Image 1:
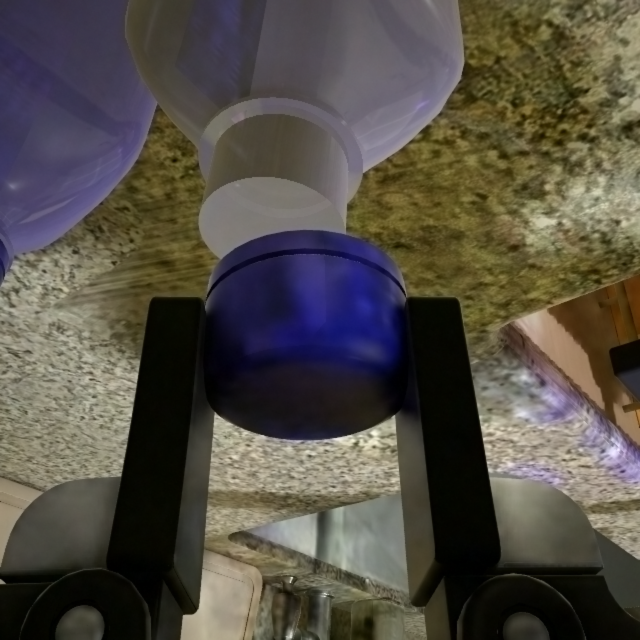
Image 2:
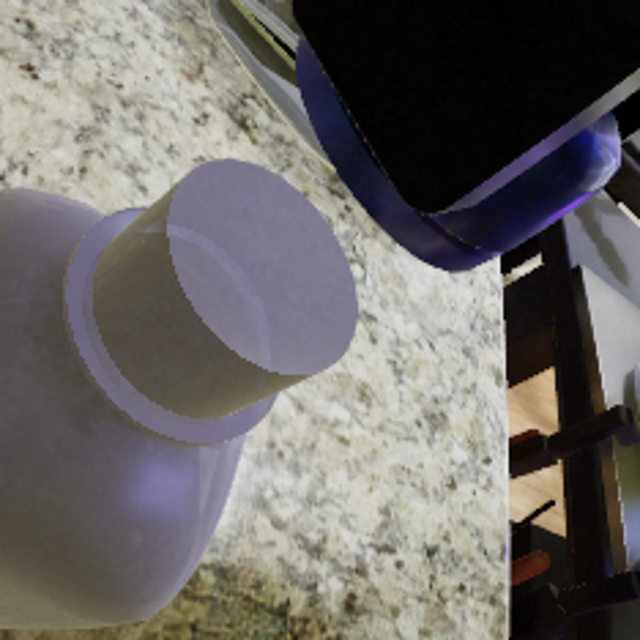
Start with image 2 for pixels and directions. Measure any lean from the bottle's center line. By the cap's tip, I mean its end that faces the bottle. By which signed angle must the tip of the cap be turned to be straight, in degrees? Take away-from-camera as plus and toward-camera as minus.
+4°
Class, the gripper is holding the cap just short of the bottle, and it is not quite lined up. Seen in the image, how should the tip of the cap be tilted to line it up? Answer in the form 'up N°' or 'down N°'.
down 2°
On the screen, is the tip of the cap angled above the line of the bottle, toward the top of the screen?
Yes
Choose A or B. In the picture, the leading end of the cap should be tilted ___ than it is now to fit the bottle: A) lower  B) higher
A
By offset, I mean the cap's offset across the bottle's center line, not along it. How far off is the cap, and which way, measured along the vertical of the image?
2.3 mm toward the top
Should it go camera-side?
Yes.
